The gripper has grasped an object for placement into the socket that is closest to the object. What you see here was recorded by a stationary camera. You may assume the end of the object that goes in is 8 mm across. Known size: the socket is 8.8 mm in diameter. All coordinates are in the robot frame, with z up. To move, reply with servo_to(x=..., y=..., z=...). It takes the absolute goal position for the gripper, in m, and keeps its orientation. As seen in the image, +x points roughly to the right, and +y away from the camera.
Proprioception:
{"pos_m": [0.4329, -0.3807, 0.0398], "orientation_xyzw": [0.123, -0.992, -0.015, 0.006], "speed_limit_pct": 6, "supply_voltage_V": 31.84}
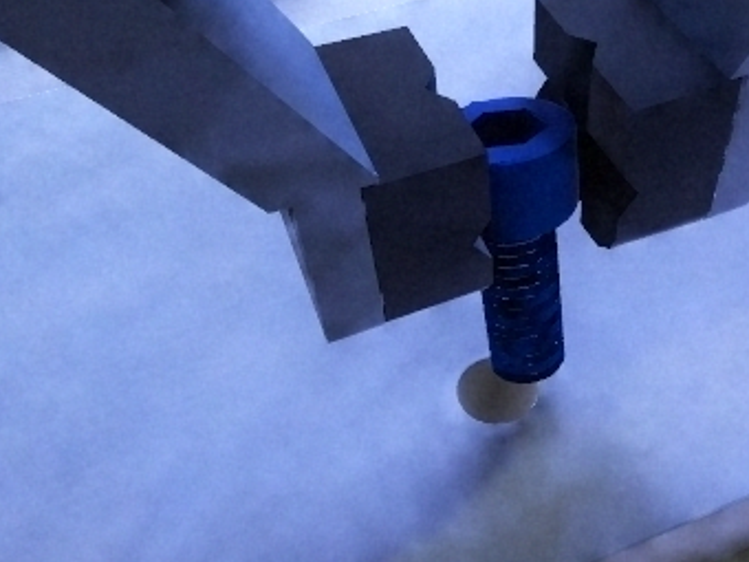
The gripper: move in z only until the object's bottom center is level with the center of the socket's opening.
servo_to(x=0.4329, y=-0.3807, z=0.0363)
